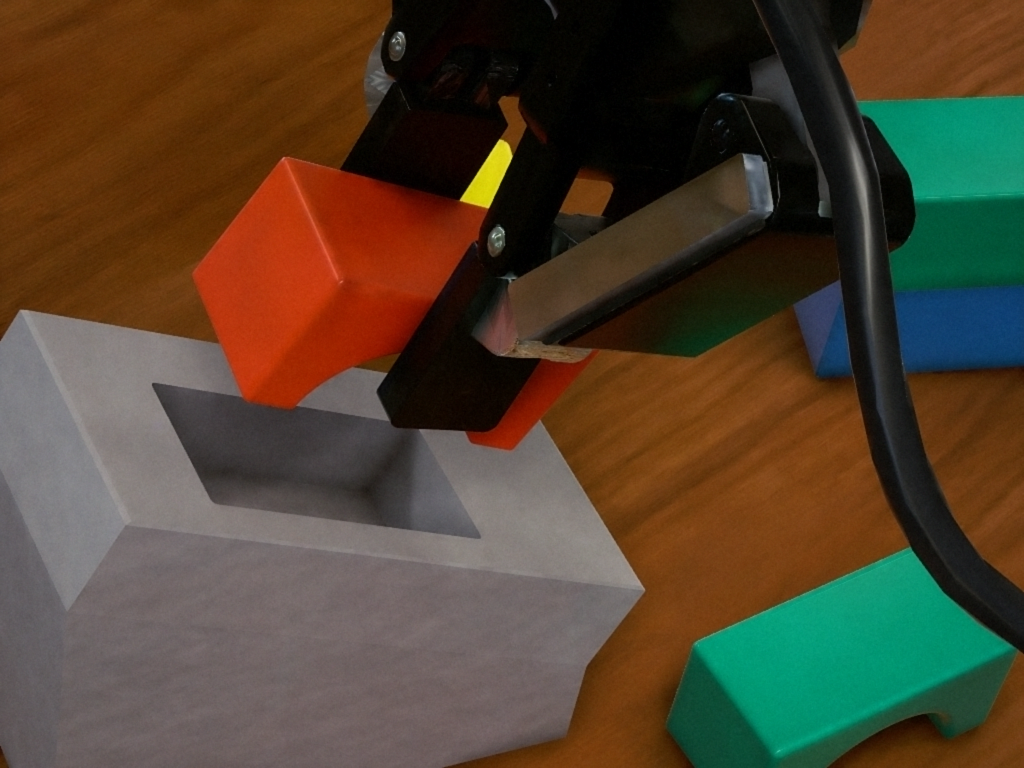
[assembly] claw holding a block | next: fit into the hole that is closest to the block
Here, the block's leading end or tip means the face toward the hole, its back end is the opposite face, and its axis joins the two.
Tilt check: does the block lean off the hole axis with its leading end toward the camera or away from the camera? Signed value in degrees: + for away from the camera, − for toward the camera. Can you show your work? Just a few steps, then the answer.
If it were straight, the block would be seen about 62° from end-on
It's seen about 59° from end-on
Its back end leans 62 - 59 = 3° toward the camera, so its leading end points away from the camera
=> 3

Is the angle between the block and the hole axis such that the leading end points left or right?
Left

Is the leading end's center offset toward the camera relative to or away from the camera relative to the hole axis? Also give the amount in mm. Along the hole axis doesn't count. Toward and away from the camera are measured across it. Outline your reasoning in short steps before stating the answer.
Leading end at (353, 365), hole at (319, 462)
Gap along the axis ≈ 22.6 mm
Pushed straight in, it lands at (288, 459)
Its miss has a component of 15.7 px toward the camera
Scale that way ≈ 2.84 px/mm
Offset = 15.7 / 2.84 = 5.5 mm
=> 5.5 mm toward
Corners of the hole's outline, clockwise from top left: (149, 381), (416, 425), (483, 539), (212, 503)
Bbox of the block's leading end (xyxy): [188, 273, 512, 454]
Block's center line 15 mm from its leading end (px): (402, 307)
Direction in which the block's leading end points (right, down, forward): [-0.58, 0.65, 0.49]
